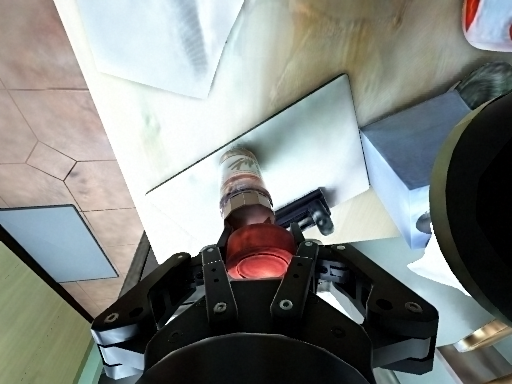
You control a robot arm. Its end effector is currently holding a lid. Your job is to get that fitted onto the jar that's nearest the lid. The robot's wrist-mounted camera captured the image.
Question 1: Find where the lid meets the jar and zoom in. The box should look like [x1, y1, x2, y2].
[190, 150, 310, 270]
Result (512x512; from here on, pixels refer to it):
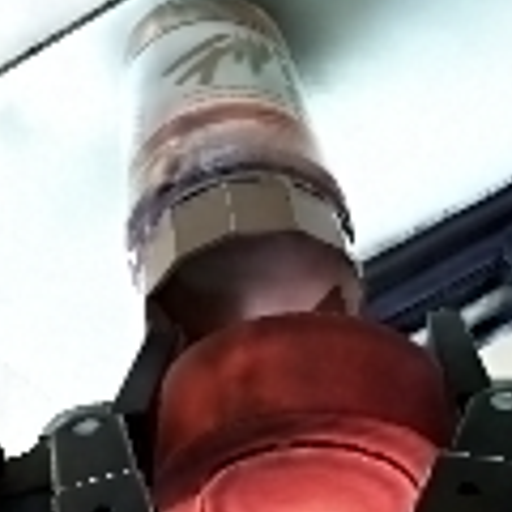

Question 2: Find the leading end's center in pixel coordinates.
(304, 408)

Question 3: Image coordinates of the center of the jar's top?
(256, 317)

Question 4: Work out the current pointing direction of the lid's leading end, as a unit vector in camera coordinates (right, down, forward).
[-0.01, -0.63, 0.78]

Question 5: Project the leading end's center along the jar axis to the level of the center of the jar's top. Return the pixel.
(282, 320)

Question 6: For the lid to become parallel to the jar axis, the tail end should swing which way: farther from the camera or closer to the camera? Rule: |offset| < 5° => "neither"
neither

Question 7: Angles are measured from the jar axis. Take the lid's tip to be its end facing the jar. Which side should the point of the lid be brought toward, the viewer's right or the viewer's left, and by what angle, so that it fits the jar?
The viewer's left, 10°

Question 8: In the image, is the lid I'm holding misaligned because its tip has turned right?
Yes

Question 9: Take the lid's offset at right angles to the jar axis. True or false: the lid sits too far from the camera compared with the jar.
True

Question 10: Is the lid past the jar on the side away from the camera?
Yes
